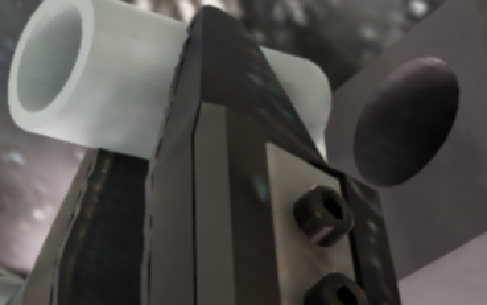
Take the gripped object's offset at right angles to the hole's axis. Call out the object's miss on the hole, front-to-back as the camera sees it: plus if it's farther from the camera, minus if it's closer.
+2.4 mm
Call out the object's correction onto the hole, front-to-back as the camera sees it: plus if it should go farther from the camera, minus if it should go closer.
-2.4 mm
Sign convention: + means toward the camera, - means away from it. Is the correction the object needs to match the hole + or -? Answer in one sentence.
The correction is +.
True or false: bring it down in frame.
False
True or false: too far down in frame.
True
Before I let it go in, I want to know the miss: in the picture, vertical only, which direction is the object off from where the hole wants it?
Down
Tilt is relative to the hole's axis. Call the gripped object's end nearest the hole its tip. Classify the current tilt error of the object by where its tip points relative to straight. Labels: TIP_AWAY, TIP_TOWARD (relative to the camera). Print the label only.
TIP_AWAY
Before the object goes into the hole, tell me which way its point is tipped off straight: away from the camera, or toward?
Away
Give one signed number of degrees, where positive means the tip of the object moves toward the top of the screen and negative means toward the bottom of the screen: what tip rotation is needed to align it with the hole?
-2
